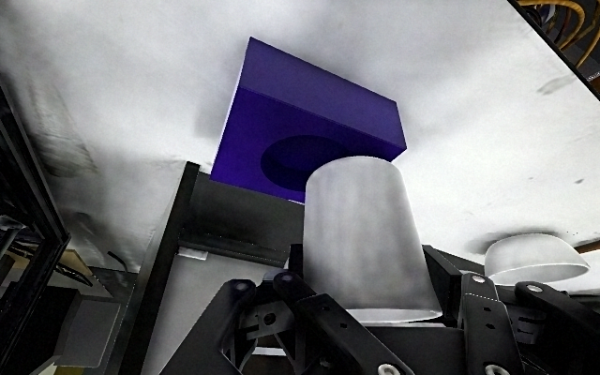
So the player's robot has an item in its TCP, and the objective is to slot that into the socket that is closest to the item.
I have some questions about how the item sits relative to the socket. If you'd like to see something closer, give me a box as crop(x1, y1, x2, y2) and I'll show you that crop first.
crop(160, 15, 520, 375)
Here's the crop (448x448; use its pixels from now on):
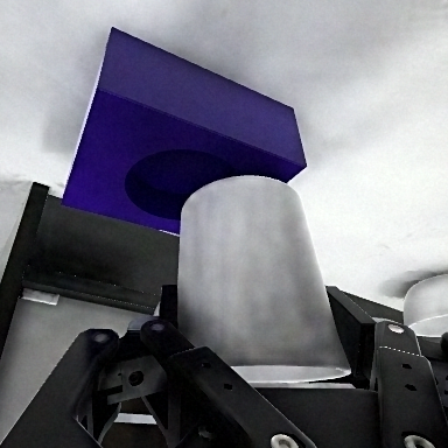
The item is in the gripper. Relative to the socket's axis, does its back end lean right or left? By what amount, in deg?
Right, 1°
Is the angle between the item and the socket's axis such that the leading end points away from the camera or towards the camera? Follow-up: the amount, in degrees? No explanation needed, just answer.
Towards, 1°
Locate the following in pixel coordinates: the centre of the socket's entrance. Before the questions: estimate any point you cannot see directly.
(182, 189)
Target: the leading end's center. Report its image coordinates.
(239, 207)
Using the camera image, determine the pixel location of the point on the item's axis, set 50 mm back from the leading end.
(249, 299)
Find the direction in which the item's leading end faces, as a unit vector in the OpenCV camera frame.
[0.01, -0.86, 0.52]
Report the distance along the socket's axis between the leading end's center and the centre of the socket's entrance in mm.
12.8 mm
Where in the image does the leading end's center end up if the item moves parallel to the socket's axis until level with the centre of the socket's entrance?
(237, 188)
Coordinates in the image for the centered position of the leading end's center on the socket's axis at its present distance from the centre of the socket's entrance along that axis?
(182, 208)
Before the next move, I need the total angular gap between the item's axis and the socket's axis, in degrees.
2°
